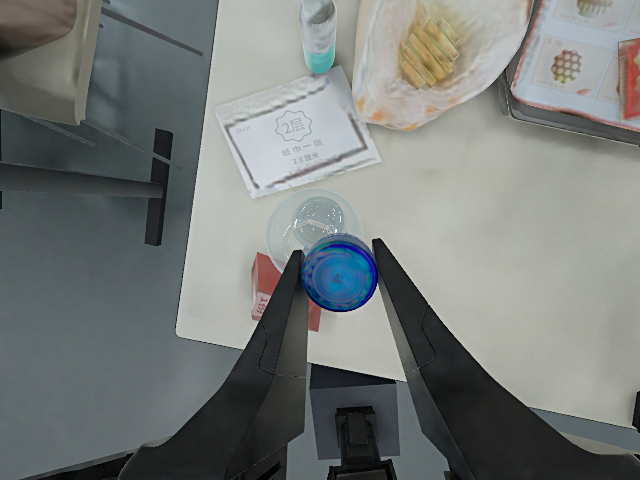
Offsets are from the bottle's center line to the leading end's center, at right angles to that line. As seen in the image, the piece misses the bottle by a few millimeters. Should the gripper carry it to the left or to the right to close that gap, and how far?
To the left, 14.8 mm
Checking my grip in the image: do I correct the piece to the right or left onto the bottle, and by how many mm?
Left, 14.8 mm
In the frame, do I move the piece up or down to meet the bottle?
up
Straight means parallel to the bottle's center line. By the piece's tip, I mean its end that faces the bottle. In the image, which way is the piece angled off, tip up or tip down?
Tip up
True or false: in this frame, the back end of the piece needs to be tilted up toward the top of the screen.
True
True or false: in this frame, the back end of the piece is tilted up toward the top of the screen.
False
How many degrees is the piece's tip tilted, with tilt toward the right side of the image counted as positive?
5°
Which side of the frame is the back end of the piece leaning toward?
Left
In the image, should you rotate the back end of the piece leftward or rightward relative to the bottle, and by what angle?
Rightward, 5°
